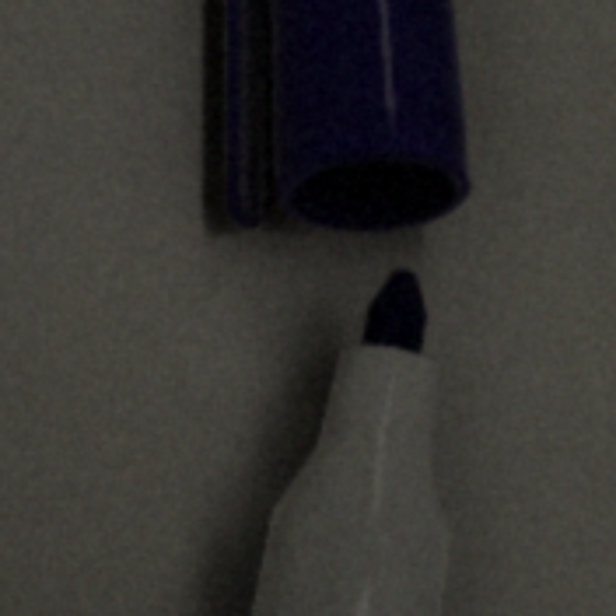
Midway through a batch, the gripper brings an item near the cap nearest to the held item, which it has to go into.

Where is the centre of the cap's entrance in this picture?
(374, 196)
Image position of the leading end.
(405, 269)
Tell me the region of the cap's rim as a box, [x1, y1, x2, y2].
[291, 160, 455, 228]
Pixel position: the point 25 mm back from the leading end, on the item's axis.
(347, 605)
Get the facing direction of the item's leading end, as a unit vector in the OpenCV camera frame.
[0.15, -0.88, 0.45]
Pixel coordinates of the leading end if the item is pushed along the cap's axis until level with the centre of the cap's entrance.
(398, 165)
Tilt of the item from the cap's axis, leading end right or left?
right
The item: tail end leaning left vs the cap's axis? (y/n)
yes
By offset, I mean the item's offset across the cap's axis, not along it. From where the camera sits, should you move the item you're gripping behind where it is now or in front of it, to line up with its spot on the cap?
Behind
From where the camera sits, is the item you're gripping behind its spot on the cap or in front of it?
In front
